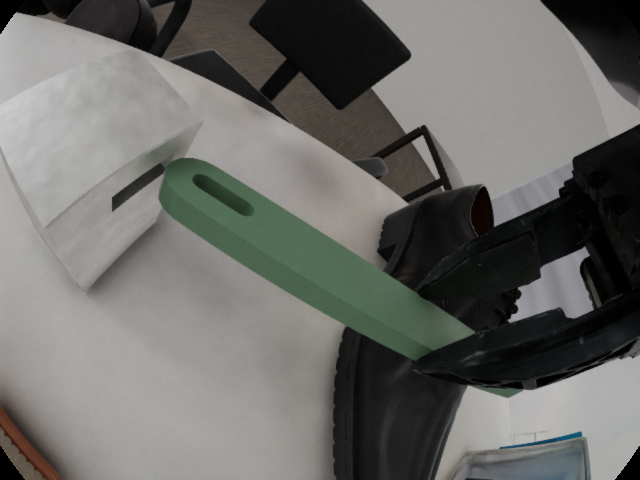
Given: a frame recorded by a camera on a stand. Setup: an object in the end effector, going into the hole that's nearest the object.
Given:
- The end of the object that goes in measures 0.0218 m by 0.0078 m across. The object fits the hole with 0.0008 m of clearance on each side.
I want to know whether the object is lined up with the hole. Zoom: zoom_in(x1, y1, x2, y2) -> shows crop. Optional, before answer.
zoom_in(60, 40, 410, 390)
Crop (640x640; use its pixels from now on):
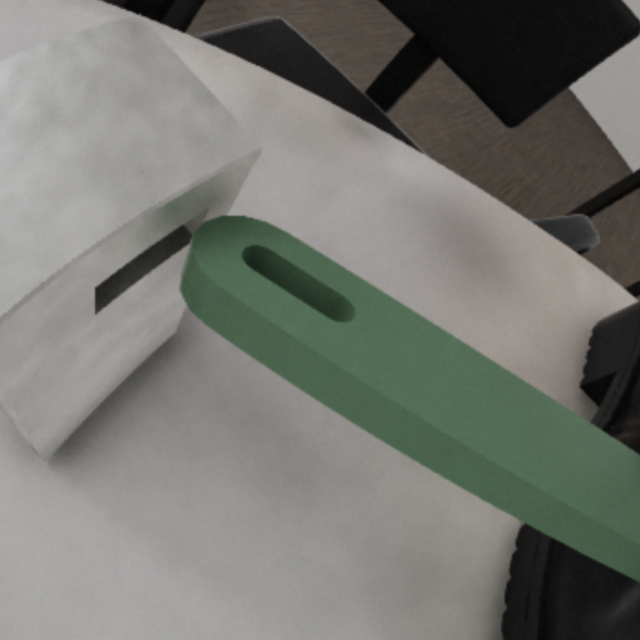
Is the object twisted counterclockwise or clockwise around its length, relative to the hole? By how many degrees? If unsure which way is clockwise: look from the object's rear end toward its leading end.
17.0° clockwise
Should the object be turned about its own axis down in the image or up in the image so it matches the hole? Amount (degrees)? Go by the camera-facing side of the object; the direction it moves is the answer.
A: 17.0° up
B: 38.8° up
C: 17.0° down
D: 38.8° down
C
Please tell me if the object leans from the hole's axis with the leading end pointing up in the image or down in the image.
Down
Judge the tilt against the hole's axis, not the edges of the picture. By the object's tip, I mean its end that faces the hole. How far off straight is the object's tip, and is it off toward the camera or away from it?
5.6°, away from the camera
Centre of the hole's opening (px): (150,259)
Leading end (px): (197,241)
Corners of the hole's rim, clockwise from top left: (95,286), (209,207), (196,239), (94,316)
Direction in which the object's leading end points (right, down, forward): [-0.81, -0.52, -0.26]
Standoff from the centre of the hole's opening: 3.5 mm
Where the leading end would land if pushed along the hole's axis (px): (184,226)
